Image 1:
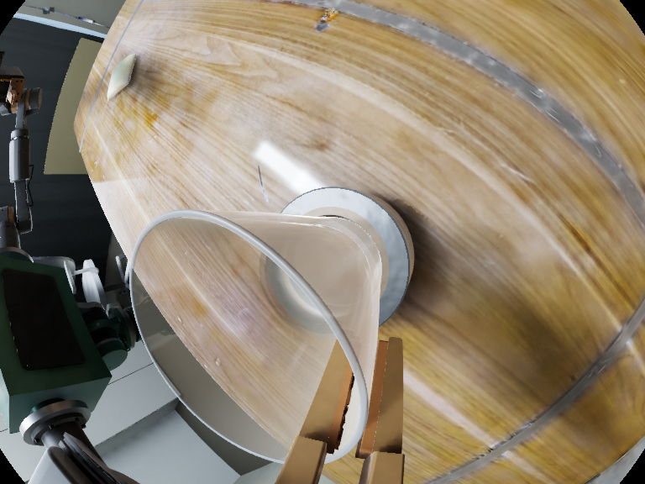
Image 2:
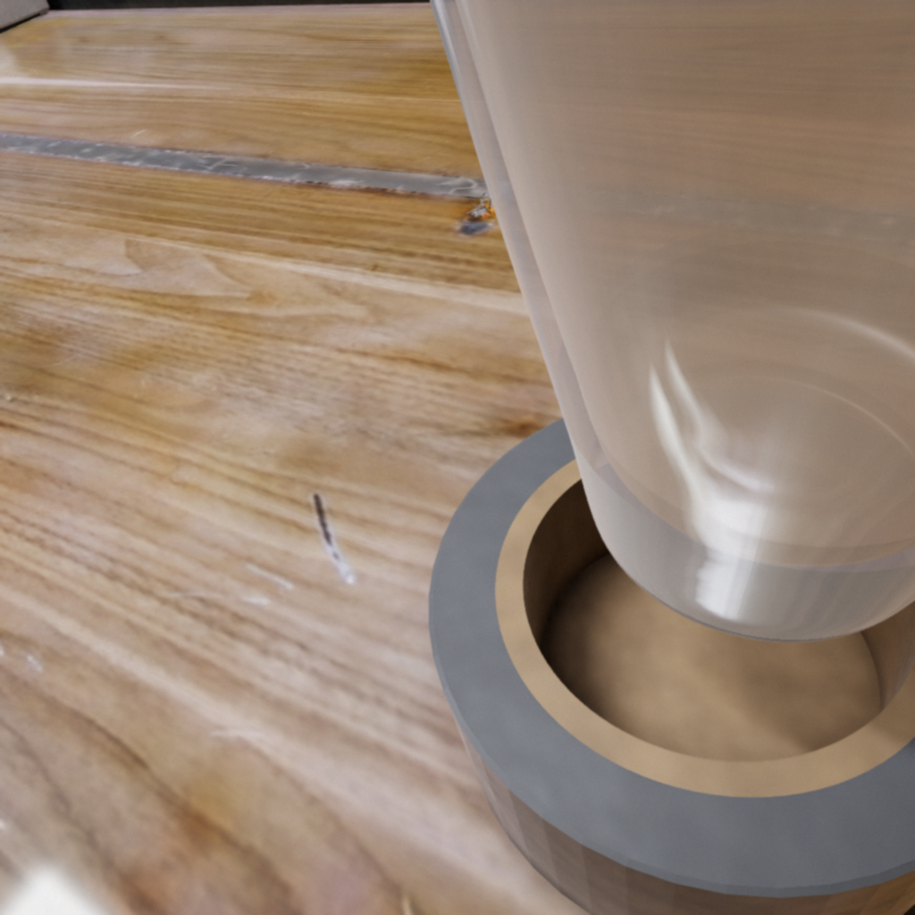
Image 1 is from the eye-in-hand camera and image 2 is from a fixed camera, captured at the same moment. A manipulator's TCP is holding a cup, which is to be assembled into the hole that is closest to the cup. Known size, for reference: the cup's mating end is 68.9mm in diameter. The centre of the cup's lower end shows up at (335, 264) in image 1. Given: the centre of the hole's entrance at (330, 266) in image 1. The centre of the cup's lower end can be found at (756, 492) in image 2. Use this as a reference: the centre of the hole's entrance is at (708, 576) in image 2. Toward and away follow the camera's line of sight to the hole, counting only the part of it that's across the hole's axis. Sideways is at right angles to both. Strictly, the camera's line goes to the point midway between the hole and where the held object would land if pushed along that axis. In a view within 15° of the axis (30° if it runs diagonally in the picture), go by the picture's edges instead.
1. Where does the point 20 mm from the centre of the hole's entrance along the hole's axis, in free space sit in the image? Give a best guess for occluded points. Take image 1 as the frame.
(318, 272)

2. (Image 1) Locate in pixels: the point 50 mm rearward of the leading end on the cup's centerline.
(297, 296)

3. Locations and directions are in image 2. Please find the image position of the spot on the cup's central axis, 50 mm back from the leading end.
(818, 267)

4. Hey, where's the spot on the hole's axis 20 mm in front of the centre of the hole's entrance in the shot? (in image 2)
(716, 508)

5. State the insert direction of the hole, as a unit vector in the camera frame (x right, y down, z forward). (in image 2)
[0.17, 0.69, 0.70]

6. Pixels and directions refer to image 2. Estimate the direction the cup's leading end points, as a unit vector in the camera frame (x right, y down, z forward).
[0.14, 0.62, 0.77]

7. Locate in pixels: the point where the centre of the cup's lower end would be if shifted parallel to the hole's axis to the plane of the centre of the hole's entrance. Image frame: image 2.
(747, 545)

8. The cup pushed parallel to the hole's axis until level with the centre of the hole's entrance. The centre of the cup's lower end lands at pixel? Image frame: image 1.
(343, 259)

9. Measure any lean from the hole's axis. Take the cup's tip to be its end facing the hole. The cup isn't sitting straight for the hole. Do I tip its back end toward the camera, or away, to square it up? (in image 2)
Away

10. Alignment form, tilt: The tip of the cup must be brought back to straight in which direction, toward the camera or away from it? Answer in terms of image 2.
The tip must be brought back 5° toward the camera.

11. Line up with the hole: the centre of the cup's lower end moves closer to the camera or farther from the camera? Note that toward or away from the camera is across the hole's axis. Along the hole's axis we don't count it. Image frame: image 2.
Closer

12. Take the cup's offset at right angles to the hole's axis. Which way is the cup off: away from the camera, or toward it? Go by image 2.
away

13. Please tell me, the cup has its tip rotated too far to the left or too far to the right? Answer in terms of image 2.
Too far to the left.

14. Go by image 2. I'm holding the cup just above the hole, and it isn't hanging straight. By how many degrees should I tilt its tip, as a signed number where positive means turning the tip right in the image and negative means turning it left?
3°

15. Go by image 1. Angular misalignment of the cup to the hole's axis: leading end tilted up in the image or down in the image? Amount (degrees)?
Up, 6 degrees

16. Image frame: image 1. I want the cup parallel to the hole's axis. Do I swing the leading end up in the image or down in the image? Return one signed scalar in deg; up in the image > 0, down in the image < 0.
-6
